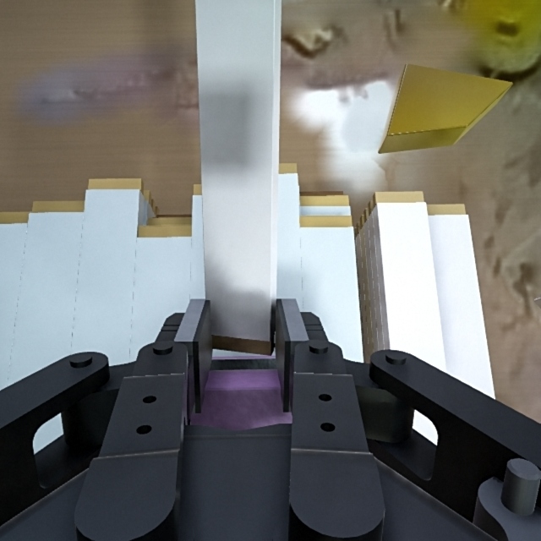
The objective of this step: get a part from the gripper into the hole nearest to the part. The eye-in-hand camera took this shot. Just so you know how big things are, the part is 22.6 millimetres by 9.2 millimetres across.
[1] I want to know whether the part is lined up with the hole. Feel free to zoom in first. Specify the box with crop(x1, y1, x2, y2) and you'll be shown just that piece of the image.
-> crop(110, 130, 380, 400)
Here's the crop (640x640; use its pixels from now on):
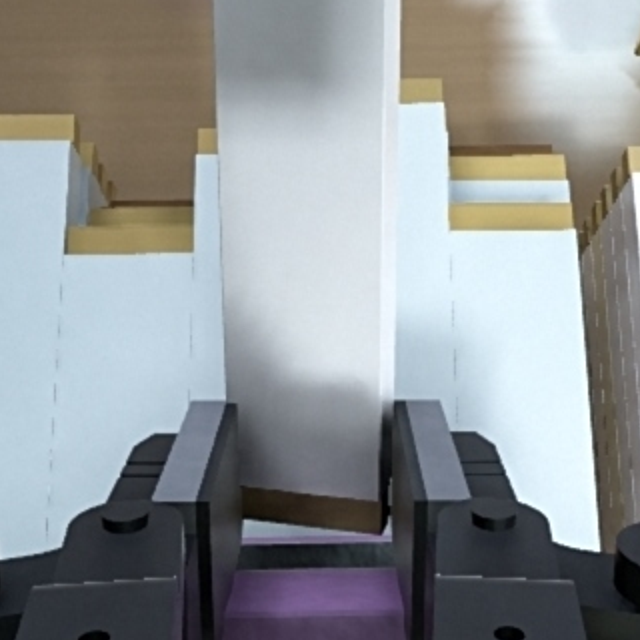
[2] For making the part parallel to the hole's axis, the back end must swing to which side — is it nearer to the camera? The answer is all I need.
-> No
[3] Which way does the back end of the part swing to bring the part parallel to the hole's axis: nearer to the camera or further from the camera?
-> Further
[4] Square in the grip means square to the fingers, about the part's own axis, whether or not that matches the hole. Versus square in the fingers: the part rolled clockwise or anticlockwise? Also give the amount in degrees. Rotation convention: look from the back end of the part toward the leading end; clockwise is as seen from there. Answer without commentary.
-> Clockwise, 15°
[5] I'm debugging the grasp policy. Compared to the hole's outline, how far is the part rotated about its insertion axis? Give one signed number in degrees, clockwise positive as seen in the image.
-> 14°
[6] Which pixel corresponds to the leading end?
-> (311, 520)
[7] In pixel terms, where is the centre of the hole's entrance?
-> (313, 555)
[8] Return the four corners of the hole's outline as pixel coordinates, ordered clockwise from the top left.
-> (230, 544), (399, 541), (403, 567), (220, 570)
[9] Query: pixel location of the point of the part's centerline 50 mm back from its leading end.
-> (309, 186)
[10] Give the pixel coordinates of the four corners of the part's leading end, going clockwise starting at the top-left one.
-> (245, 505), (389, 521), (382, 536), (234, 519)
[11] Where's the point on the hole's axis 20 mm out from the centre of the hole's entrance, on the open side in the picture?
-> (311, 423)
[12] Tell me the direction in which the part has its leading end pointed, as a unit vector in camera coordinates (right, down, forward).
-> [-0.01, 0.95, 0.31]
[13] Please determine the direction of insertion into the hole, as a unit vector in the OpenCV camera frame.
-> [0.01, 1.00, 0.09]
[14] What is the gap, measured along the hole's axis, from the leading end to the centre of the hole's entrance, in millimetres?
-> 5.4 mm
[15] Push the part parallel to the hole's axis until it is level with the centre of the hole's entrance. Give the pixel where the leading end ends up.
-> (312, 555)
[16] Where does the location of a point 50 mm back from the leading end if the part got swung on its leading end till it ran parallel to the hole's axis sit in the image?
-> (306, 181)
